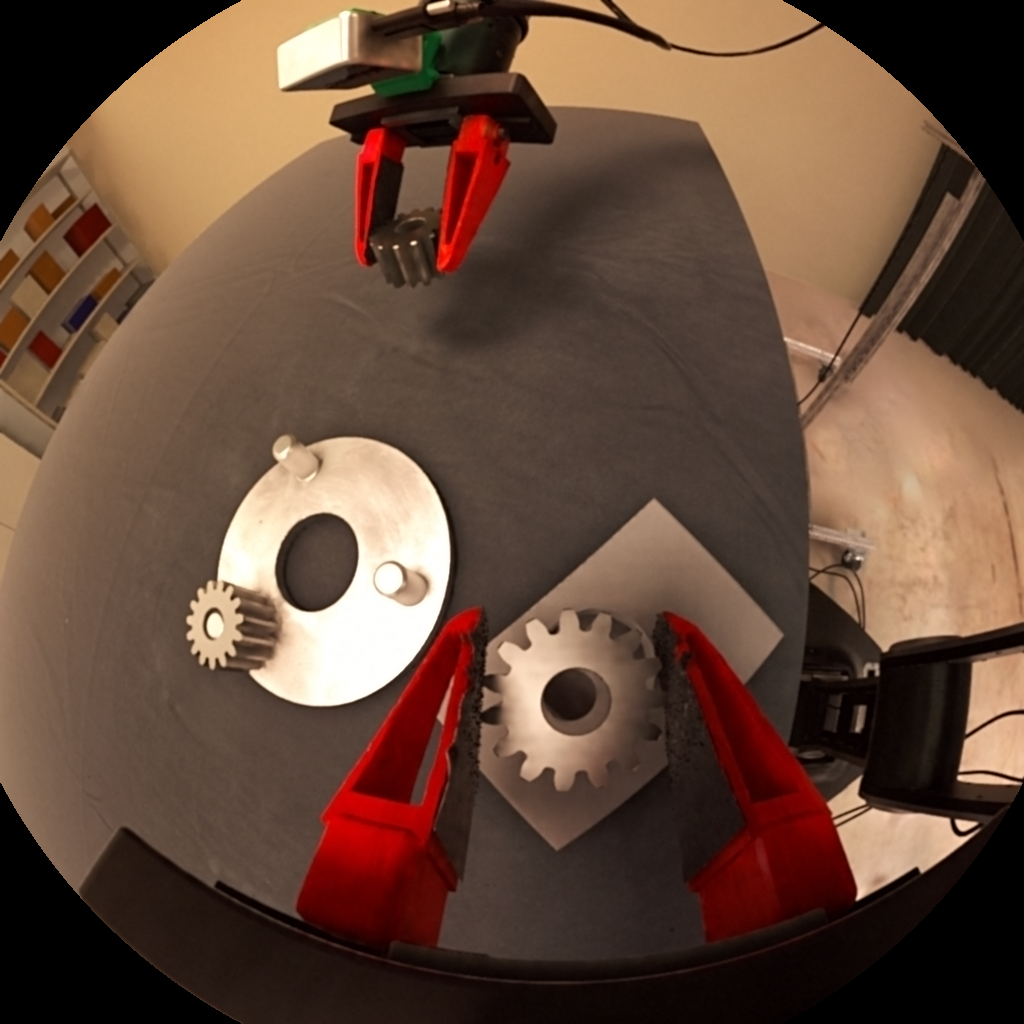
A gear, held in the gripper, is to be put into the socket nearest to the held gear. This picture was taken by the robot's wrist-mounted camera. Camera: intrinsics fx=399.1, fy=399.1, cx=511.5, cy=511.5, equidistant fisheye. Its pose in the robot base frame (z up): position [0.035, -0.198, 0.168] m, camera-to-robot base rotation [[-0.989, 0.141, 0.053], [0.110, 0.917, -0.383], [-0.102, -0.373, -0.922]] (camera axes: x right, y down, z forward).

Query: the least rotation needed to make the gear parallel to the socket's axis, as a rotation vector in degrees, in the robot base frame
[-1, 1, 0]
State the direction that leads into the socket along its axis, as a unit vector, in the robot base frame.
[0.00, 0.00, -1.00]
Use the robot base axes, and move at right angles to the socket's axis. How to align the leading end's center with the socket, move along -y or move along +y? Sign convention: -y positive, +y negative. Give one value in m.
0.005
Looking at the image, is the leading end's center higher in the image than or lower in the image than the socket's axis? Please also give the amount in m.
lower, 0.007 m
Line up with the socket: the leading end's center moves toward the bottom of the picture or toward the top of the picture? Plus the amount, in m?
up, 0.007 m
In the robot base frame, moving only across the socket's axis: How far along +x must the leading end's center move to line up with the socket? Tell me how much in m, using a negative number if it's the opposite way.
-0.011
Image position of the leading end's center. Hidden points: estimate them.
(569, 695)
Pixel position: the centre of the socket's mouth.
(595, 669)
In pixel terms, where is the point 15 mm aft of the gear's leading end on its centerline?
(573, 698)
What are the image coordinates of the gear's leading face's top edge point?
(568, 621)
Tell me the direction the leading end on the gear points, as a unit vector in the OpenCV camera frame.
[0.09, 0.39, 0.92]
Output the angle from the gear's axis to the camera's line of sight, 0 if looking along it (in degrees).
5°
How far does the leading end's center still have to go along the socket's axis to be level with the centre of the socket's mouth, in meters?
Unclear from nearly end-on: roughly 0.027 to 0.043 m. A look from the side would settle it.
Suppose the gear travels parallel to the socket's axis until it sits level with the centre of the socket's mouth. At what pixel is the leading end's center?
(566, 688)
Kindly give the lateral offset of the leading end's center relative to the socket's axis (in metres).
0.012 m
